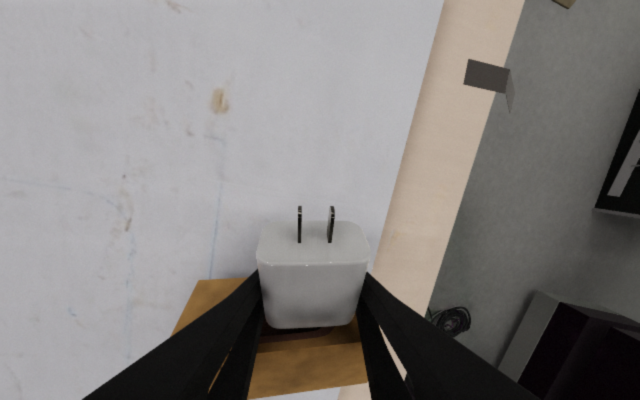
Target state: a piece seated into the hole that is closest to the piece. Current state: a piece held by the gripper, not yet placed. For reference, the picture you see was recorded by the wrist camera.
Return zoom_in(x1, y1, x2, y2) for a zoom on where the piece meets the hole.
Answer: zoom_in(150, 90, 440, 380)
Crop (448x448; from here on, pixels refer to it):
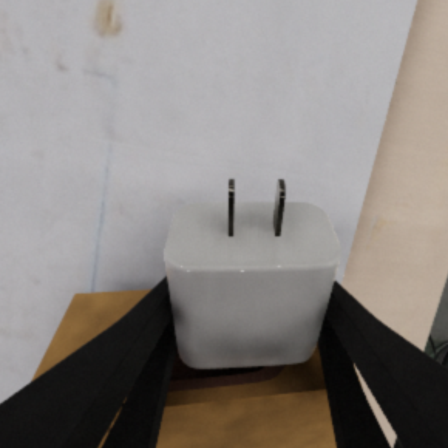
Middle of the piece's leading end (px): (247, 329)
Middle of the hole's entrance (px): (203, 334)
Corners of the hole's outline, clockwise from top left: (142, 303), (264, 295), (276, 370), (121, 385)
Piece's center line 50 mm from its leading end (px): (254, 225)
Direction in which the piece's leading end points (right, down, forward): [-0.06, 0.86, 0.51]
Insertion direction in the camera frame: [-0.07, 0.88, 0.48]
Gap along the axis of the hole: 4.2 mm
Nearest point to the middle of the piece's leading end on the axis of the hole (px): (203, 327)
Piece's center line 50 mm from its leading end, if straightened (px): (254, 220)

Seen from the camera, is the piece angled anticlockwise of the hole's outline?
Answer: No

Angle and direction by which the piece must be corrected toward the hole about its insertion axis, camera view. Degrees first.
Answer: 2° counterclockwise

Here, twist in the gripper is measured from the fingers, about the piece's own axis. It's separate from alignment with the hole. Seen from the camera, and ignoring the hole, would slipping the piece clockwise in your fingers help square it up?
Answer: Yes

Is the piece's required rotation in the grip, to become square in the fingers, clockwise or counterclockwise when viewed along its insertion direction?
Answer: Clockwise

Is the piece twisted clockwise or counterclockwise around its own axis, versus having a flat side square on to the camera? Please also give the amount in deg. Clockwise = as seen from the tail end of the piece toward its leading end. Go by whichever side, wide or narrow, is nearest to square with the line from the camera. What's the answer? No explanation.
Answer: Counterclockwise, 6 deg

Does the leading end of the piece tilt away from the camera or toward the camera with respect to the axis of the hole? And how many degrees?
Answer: Away, 2 deg

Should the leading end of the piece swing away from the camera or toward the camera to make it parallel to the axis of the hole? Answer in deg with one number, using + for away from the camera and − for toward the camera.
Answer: -2

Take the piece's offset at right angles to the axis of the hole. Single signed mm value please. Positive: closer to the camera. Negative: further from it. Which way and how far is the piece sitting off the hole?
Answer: 1.6

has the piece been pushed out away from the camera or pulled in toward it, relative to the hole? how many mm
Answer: pulled in toward the camera, 1.6 mm

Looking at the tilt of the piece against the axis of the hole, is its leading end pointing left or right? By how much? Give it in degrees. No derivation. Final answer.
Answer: 0 deg
